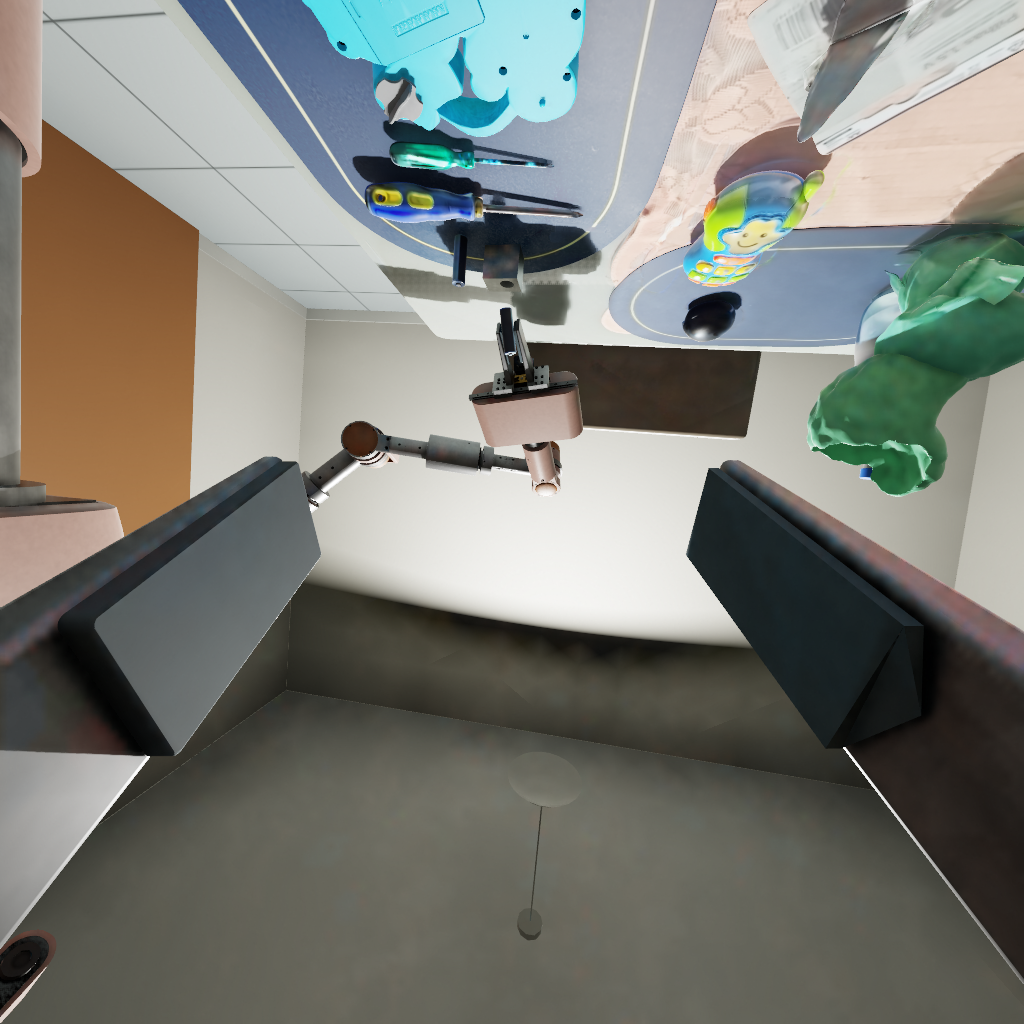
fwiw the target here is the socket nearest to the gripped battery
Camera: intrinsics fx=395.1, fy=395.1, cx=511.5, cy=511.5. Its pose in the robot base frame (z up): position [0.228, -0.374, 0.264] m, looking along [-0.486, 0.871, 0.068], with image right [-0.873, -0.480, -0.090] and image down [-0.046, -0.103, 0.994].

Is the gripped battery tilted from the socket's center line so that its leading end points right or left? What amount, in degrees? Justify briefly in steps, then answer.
Leading end at [505, 308]
50 mm back along its center line: [510, 354]
If it were straight, that would be at [501, 353]
The difference has a component of 8.9 px right
At about 0.86 px/mm, that's 8.9 / 0.86 = 10.3 mm
Its rear end leans asin(10.3 / 50) = 12° that way, so its leading end points left
Answer: 12° left

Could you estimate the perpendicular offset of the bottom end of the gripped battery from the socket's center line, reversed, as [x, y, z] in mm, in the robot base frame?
[1.4, -0.8, 0.0]

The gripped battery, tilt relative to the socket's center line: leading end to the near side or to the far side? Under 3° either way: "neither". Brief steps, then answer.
If it were straight, the gripped battery would be seen about 67° from end-on
It's seen about 74° from end-on
Its rear end leans 74 - 67 = 7° to the far side, so its leading end points to the near side
Answer: Near side

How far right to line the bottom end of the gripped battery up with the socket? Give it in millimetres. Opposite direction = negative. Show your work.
Leading end at [505, 308], socket at [507, 284]
Gap along the axis ≈ 26.5 mm
Pushed straight in, it lands at [507, 285]
Its miss has a component of 0.8 px right
Scale that way ≈ 0.88 px/mm
Offset = 0.8 / 0.88 = 0.9 mm
Answer: -0.9

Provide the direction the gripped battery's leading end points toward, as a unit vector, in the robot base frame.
[0.23, -0.01, -0.97]
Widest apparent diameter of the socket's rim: 14 px
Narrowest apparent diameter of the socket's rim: 7 px
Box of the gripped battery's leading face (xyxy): [499, 306, 511, 310]
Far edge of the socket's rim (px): [506, 287]
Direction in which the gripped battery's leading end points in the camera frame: [-0.11, -0.98, -0.19]
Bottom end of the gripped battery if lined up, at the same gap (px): [504, 308]
